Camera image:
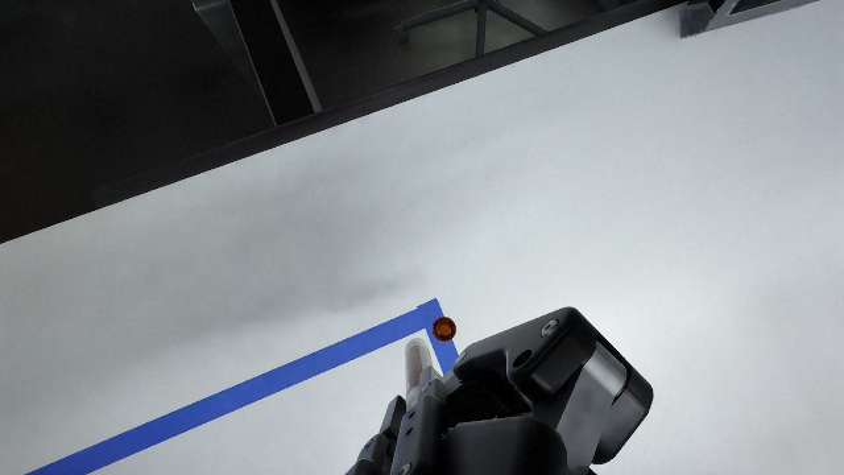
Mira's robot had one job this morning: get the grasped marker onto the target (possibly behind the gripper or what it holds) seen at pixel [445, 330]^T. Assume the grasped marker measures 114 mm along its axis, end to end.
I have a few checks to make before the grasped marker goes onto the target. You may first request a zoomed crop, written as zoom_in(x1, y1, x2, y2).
zoom_in(360, 290, 500, 430)
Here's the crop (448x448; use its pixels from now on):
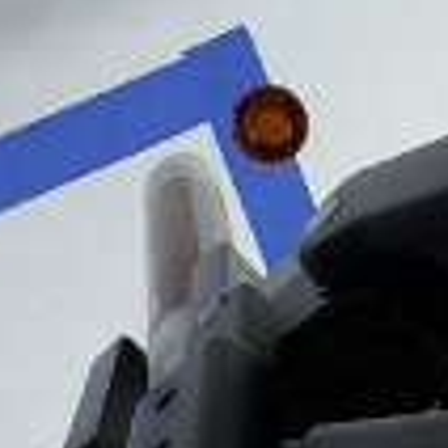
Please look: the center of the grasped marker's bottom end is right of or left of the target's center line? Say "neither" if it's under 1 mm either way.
Left
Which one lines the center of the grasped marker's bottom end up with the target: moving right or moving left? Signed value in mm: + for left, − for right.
-22
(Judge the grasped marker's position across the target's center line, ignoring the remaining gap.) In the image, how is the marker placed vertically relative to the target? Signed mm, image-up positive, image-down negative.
-13 mm
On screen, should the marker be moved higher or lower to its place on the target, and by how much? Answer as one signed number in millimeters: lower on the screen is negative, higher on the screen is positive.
+13 mm
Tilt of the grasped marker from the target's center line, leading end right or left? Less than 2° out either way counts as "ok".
ok
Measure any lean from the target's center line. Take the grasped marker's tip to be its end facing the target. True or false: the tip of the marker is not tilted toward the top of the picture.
False
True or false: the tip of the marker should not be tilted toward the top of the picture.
True
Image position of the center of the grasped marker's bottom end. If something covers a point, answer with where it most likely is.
[182, 190]
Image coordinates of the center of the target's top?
[272, 127]
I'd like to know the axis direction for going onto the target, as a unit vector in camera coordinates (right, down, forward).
[-0.05, 0.16, 0.99]
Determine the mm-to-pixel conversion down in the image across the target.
4.3
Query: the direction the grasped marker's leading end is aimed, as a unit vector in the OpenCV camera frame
[-0.06, 0.02, 1.00]
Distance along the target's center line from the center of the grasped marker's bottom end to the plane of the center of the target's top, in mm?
Hard to tell from nearly end-on: probably 0 to 15 mm. A side view would settle it.
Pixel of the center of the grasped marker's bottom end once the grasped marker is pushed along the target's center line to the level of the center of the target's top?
[181, 185]
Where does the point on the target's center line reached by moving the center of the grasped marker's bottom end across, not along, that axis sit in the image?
[276, 131]
